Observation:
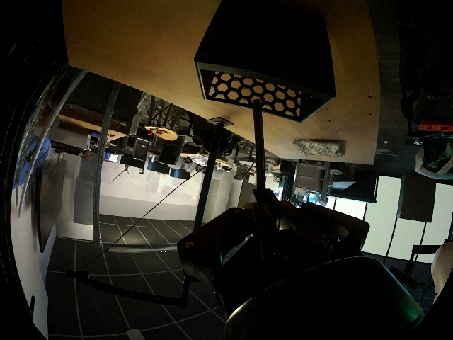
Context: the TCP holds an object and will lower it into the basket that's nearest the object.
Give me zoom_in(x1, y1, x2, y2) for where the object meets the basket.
zoom_in(130, 0, 370, 240)
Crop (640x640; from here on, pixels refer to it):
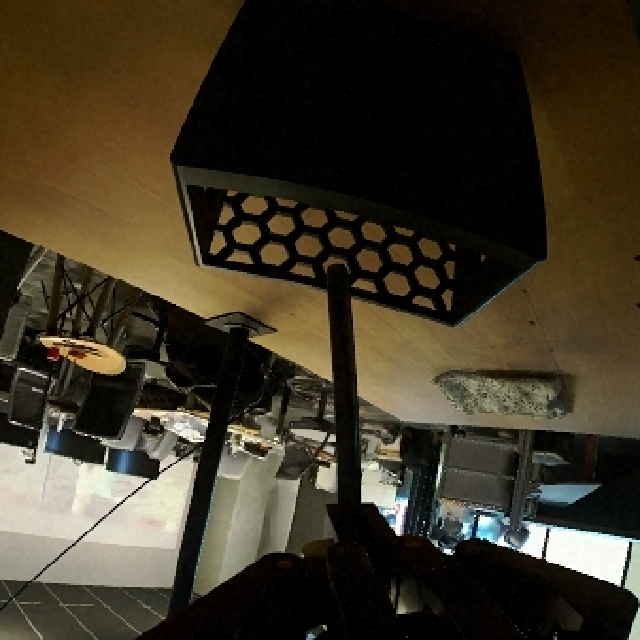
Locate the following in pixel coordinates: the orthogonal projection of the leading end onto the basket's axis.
(344, 264)
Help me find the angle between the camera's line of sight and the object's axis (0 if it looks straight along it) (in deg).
66
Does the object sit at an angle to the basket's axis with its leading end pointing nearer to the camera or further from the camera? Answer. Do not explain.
Nearer
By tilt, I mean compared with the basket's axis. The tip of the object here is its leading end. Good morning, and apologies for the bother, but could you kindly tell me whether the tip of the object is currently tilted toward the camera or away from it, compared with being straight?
Toward
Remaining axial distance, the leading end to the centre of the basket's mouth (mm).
2.4 mm
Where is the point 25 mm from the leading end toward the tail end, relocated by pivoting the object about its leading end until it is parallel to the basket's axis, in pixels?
(326, 321)
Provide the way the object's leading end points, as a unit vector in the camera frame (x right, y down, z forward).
[-0.03, -1.00, 0.02]
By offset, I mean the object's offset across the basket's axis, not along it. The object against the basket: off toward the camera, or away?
away
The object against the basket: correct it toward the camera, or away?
toward the camera
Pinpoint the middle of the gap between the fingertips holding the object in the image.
(348, 525)
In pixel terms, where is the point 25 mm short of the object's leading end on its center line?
(341, 324)
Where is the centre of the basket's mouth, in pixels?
(345, 259)
